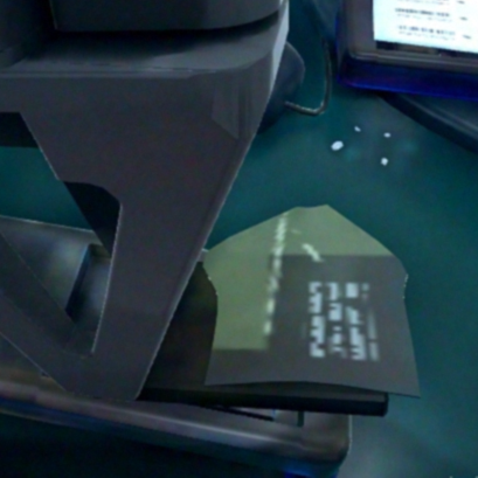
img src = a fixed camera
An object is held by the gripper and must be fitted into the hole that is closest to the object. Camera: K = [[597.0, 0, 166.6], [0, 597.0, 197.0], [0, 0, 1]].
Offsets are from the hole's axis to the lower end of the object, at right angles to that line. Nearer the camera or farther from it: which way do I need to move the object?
Farther from it.
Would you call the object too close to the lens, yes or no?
Yes
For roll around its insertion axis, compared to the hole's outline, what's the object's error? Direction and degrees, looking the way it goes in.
Counterclockwise 2°
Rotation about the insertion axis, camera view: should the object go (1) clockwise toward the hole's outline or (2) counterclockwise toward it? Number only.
1
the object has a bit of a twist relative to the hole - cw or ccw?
ccw
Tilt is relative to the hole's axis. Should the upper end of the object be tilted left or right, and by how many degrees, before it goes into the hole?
Right, 11 degrees
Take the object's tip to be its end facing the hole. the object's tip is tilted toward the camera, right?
yes
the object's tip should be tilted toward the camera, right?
no
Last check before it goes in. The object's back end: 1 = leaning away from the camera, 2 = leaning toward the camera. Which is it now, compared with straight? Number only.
1
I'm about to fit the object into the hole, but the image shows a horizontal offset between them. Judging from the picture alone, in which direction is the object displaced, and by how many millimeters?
Right, 11.8 mm.
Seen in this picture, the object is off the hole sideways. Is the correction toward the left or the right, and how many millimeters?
Toward the left, 11.8 mm
